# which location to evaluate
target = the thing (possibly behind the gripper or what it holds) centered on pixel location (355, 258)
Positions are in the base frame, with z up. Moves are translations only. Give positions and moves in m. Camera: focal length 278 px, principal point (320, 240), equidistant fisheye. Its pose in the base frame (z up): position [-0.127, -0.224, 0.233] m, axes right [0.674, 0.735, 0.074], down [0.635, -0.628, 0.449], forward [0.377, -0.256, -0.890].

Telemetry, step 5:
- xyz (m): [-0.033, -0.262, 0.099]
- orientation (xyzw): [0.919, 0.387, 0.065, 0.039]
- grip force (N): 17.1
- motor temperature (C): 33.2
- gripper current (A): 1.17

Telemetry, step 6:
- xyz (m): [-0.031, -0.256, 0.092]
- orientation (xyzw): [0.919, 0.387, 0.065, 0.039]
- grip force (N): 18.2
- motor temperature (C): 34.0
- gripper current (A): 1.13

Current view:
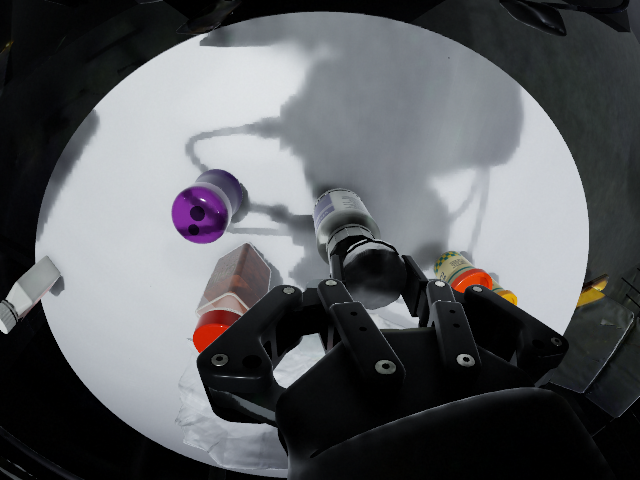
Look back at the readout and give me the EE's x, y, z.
[-0.031, -0.256, 0.092]

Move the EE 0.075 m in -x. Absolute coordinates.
[-0.106, -0.256, 0.092]

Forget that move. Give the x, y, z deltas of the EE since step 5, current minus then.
[0.002, 0.006, -0.007]
